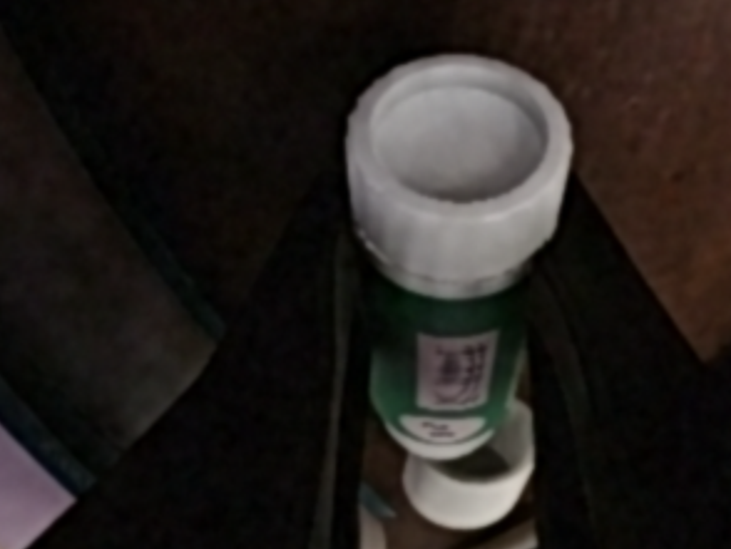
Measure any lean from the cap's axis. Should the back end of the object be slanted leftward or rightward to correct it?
It should be slanted rightward.

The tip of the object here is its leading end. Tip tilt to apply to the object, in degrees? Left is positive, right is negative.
+2.8°

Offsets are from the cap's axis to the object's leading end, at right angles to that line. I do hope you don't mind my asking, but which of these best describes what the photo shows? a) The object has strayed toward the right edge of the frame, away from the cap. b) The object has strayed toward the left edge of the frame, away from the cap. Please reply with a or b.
b

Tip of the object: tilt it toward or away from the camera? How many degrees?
Toward, 9.5°

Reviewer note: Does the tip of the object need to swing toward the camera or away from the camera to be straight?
The tip needs to swing 9.5° toward the camera.

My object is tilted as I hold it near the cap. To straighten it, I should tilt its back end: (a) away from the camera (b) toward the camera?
a

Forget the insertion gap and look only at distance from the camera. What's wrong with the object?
Too close to the camera.

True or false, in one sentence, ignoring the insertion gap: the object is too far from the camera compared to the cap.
False, it is not too far from the camera.
